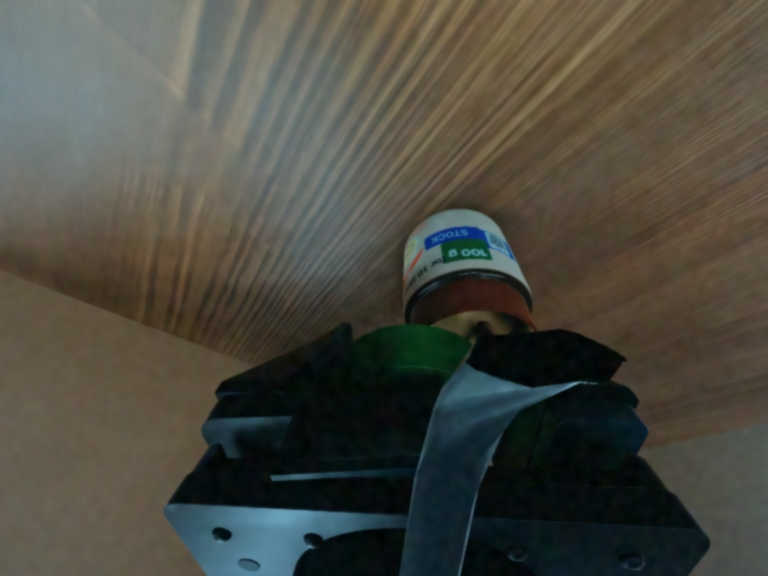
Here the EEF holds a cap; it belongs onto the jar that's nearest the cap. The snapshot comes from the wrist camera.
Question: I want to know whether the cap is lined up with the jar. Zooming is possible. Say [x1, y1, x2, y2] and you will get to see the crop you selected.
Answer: [230, 110, 610, 490]
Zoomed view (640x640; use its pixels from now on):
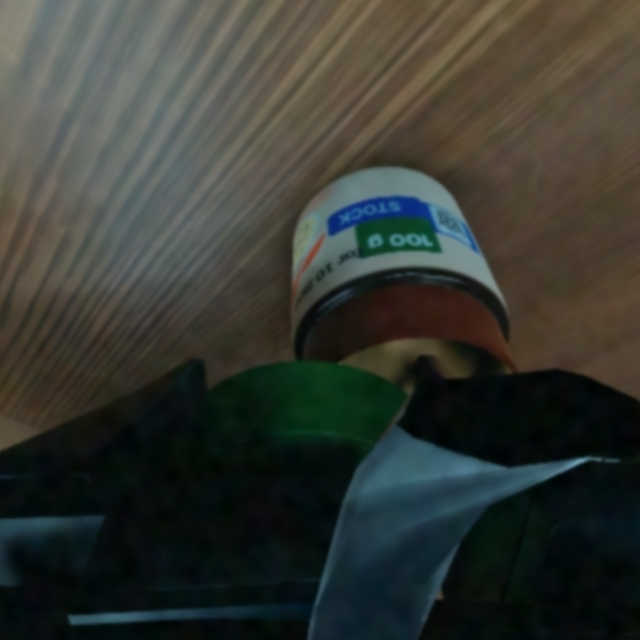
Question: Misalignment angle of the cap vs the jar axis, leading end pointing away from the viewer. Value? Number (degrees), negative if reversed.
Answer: 5
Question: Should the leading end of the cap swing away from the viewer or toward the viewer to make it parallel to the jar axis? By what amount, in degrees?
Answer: toward, 5°
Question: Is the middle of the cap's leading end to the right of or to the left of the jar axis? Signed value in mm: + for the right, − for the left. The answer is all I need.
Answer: -30
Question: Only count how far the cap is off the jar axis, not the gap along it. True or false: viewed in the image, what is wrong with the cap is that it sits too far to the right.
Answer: False
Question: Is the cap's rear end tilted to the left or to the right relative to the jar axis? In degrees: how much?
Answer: 0°
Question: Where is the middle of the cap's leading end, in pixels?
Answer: (306, 445)
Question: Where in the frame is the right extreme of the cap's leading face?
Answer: (430, 437)
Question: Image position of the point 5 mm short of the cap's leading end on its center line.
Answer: (306, 460)
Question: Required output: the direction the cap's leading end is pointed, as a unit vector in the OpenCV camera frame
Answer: [0.07, -0.62, 0.78]
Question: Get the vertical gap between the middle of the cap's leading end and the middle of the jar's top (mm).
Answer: 10 mm
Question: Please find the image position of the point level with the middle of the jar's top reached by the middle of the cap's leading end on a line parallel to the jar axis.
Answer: (305, 413)
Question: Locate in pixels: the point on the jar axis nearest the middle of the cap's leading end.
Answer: (416, 436)
